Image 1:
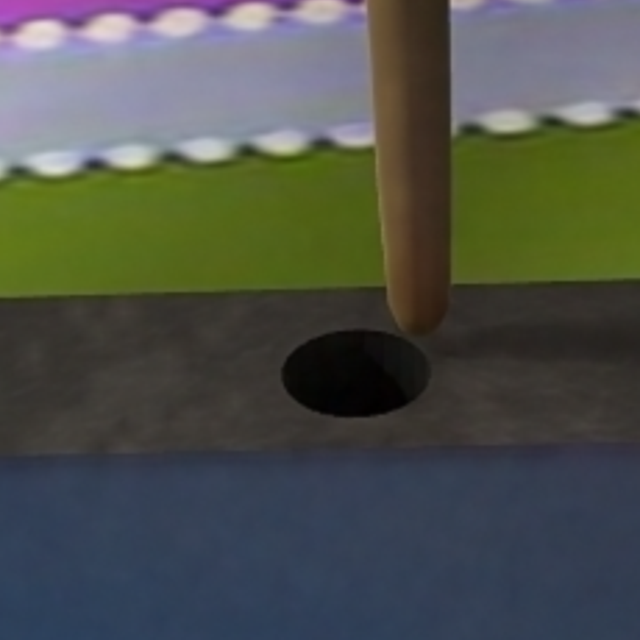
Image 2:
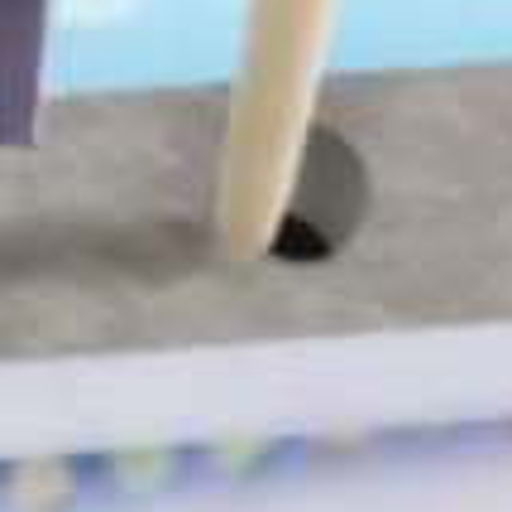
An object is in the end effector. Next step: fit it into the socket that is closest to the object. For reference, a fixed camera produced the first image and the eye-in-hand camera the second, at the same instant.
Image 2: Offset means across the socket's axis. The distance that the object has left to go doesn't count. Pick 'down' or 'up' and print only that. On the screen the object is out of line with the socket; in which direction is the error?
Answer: down

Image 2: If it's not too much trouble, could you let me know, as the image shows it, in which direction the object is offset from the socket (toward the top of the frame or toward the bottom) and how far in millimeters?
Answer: Toward the bottom of the frame, 4 mm

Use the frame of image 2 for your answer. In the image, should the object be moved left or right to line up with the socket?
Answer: Right

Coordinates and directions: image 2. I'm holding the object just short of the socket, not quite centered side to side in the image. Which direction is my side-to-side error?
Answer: Leftward.

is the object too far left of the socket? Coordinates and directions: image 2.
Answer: yes

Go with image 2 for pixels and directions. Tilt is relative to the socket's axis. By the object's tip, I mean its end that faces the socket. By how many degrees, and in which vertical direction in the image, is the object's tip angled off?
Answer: 7° down
